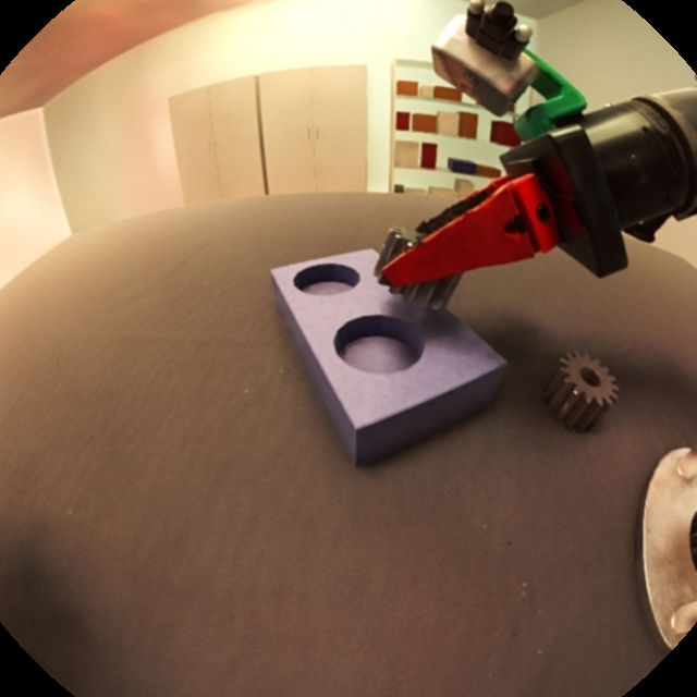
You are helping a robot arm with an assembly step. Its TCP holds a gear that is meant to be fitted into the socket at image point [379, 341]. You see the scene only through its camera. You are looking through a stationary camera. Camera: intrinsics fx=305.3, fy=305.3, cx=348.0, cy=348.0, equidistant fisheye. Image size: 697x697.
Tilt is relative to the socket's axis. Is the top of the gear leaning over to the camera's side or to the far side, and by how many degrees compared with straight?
To the far side, 6.9 degrees.
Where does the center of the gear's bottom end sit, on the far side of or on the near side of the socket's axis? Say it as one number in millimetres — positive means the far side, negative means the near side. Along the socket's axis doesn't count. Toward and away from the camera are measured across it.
27
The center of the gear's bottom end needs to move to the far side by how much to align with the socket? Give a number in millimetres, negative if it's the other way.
-27
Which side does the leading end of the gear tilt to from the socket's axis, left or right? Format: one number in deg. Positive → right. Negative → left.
-17.6
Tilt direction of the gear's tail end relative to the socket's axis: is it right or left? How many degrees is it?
right, 17.6°
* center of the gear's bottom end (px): x=410, y=286
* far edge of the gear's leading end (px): x=409, y=272
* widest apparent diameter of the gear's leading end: 81 px
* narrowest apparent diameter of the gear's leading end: 28 px
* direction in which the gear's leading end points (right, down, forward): [-0.31, 0.75, 0.58]
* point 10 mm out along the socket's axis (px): x=380, y=324
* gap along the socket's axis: 16 mm
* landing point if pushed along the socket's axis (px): x=407, y=311
